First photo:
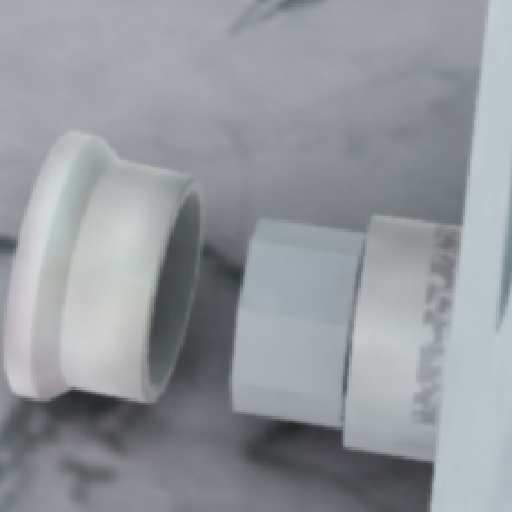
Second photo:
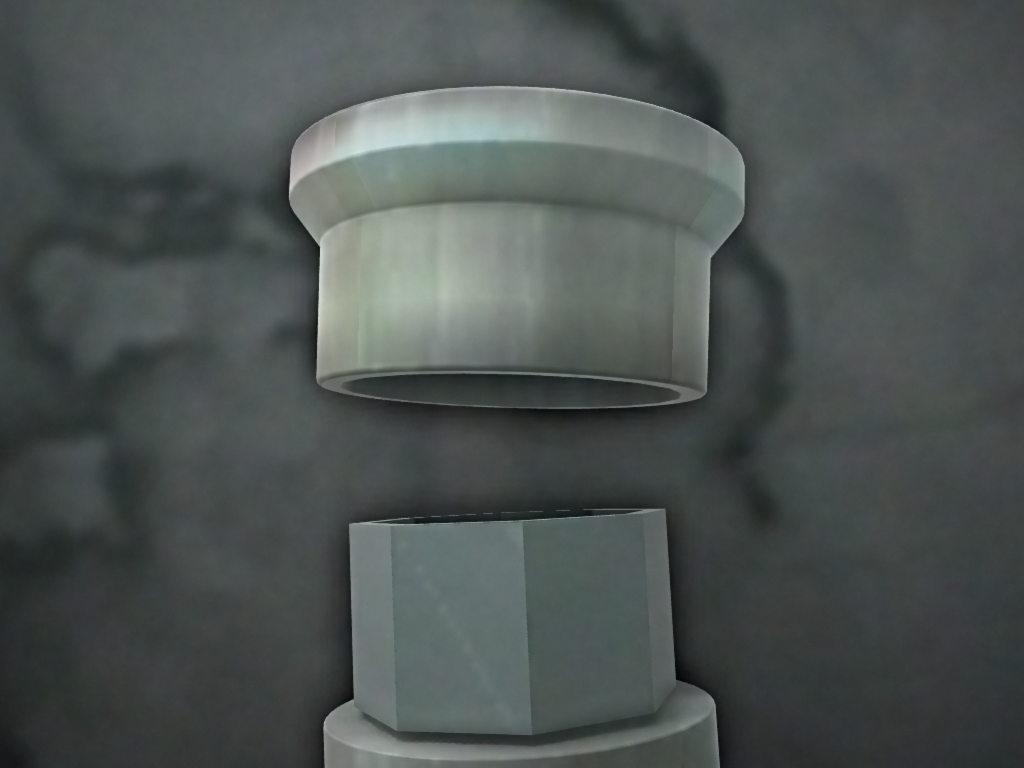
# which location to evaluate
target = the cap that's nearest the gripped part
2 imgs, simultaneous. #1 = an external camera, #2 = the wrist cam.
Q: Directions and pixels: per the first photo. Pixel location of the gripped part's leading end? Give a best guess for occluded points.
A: (246, 313)
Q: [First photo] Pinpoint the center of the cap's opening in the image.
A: (175, 289)
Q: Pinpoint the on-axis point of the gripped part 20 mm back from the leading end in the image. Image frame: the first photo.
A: (407, 337)
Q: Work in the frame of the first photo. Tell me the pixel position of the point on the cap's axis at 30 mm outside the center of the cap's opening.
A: (413, 340)
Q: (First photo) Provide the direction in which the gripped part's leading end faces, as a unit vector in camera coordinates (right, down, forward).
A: [-0.97, -0.12, 0.20]
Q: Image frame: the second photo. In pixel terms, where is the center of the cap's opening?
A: (511, 393)
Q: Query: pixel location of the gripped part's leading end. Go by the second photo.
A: (509, 515)
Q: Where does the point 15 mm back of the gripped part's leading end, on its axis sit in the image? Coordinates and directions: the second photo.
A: (519, 718)
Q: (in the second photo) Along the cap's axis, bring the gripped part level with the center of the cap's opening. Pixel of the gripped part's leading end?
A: (512, 395)
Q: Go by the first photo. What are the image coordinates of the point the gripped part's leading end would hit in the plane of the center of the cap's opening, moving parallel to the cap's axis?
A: (175, 298)
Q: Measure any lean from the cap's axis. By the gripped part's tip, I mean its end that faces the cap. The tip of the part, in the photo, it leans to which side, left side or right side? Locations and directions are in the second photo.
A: left
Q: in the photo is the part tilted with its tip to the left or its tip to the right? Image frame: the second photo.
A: left
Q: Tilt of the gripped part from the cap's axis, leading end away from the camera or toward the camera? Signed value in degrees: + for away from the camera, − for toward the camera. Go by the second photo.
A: 0
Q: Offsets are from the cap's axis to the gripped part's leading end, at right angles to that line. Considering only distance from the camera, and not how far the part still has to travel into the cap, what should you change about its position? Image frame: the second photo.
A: Move it closer to the camera
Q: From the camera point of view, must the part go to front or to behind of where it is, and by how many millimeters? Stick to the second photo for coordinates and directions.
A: To front, 1.6 mm
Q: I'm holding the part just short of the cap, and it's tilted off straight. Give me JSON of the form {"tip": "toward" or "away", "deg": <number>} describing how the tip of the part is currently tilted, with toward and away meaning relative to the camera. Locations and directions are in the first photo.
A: {"tip": "toward", "deg": 3}
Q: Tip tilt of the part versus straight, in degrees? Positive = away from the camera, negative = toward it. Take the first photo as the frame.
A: -3°
